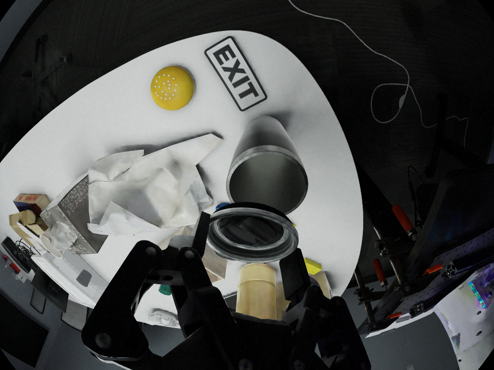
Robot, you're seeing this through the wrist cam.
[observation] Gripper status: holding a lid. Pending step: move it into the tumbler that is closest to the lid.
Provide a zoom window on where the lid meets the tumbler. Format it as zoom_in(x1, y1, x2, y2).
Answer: zoom_in(180, 110, 370, 300)
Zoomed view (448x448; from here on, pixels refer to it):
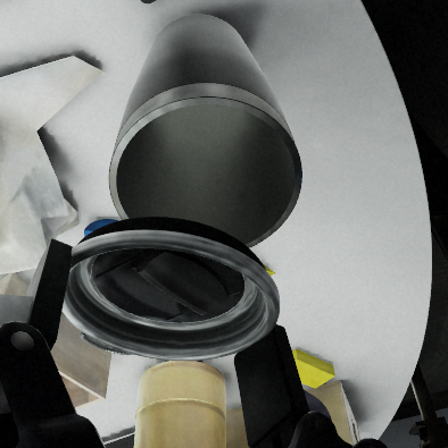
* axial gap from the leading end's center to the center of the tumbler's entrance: 35.3 mm
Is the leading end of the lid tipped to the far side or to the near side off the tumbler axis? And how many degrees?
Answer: 10° to the near side
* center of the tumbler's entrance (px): [205, 186]
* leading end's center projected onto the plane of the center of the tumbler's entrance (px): [171, 214]
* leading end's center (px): [167, 281]
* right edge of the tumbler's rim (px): [294, 186]
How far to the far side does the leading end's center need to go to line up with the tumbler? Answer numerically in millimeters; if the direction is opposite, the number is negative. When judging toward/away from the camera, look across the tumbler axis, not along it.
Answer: -12.8
